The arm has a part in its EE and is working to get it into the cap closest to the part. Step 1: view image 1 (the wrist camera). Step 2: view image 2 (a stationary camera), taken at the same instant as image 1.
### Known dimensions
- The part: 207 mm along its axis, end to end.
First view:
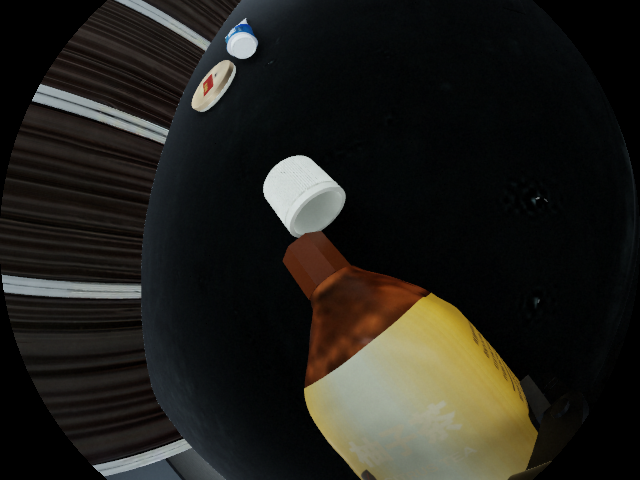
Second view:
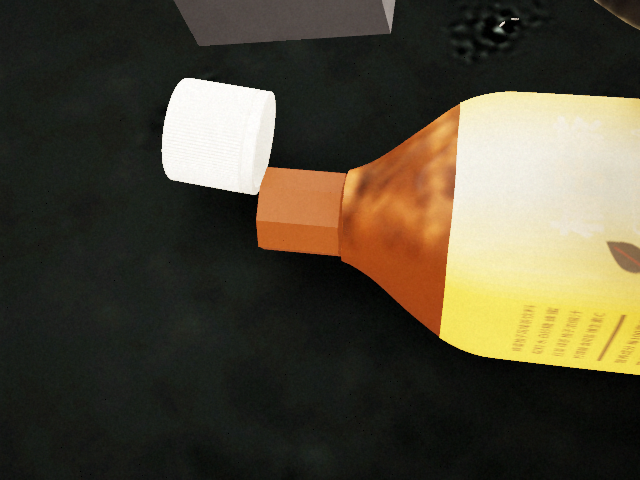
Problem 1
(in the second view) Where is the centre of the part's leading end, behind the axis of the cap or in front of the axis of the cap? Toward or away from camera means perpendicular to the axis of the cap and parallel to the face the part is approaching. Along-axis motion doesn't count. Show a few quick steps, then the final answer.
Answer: The second view: leading end at (265, 208), cap at (264, 143)
The first view: leading end at (304, 249), cap at (318, 214)
Let g be the gap along the axis, d the offset away from the second view's camera, and s the offset downward in the second view
s ≈ 17.6 mm
In the second view it looks 3.4 mm out along the axis: 0.99 g + 0.16 d - 0.01 s = 3.4
In the first view it looks -15.6 mm across the axis (right is positive): 0.7 d - 0.72 s = -15.6
Solving: g = 4.3 mm, d = -4.2 mm
Final answer: In front
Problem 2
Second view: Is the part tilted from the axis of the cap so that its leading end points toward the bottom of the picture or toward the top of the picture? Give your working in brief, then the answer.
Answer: Leading end at (265, 208)
50 mm back along its center line: (448, 224)
If it were straight, that would be at (445, 241)
The difference has a component of 17.3 px toward the top of the picture
At about 3.71 px/mm, that's 17.3 / 3.71 = 4.7 mm
Its rear end leans asin(4.7 / 50) = 5° that way, so its leading end points toward the bottom of the picture
Final answer: Down
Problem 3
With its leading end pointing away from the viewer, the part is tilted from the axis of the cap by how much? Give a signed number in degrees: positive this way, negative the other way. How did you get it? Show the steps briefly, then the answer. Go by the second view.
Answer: If it were straight, the part would be seen about 82° from end-on
It's seen about 78° from end-on
Its rear end leans 82 - 78 = 4° toward the viewer, so its leading end points away from the viewer
Final answer: 4
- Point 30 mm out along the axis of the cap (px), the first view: (364, 267)
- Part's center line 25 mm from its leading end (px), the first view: (337, 291)
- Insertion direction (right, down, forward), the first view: [-0.57, -0.71, 0.41]
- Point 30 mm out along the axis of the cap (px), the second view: (369, 162)
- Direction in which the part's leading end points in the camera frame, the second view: [-0.99, -0.09, 0.14]
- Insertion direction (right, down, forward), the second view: [-0.98, -0.18, 0.08]
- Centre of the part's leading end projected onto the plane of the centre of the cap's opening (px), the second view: (250, 206)
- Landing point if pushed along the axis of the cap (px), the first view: (300, 243)
